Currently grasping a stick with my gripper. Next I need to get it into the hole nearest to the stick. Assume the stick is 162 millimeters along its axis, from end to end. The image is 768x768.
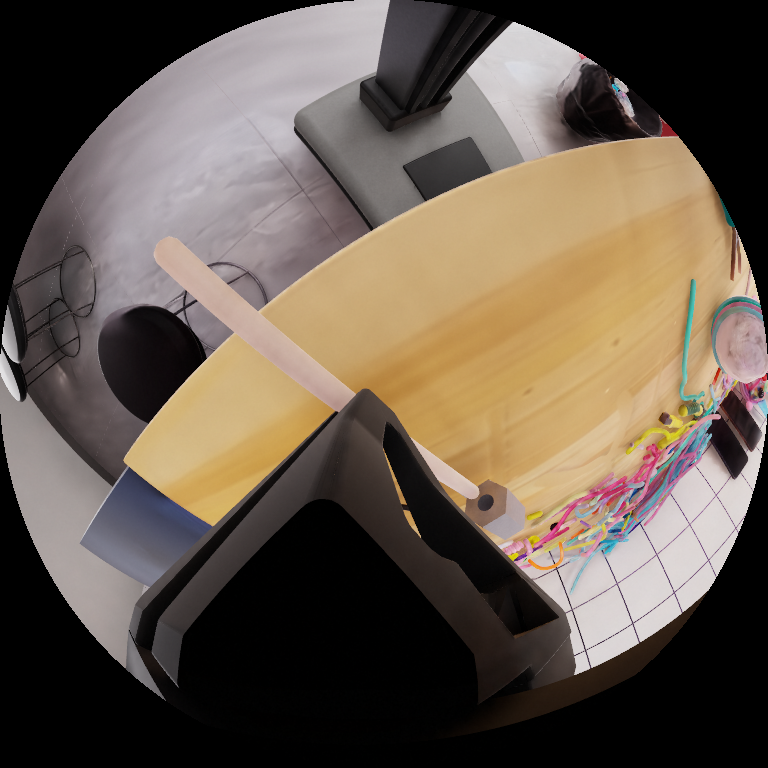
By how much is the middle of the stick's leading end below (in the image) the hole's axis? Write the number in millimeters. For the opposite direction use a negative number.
-5.7

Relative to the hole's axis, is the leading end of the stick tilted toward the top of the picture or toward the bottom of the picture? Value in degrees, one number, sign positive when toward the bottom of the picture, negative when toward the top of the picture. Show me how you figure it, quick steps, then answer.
Leading end at (474, 493)
50 mm back along its center line: (426, 460)
If it were straight, that would be at (424, 453)
The difference has a component of 7.5 px toward the bottom of the picture
At about 2.0 px/mm, that's 7.5 / 2.0 = 3.8 mm
Its tail end leans asin(3.8 / 50) = 4° that way, so its leading end points toward the top of the picture
Final answer: -4

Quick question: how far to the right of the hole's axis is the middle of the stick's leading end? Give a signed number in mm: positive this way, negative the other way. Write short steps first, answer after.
Leading end at (474, 493), hole at (485, 502)
Gap along the axis ≈ 3.9 mm
Pushed straight in, it lands at (477, 496)
Its miss has a component of 6.4 px left
Scale that way ≈ 1.79 px/mm
Offset = 6.4 / 1.79 = 3.6 mm
Final answer: -3.6

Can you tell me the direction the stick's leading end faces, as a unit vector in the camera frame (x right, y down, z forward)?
[0.63, 0.57, 0.53]
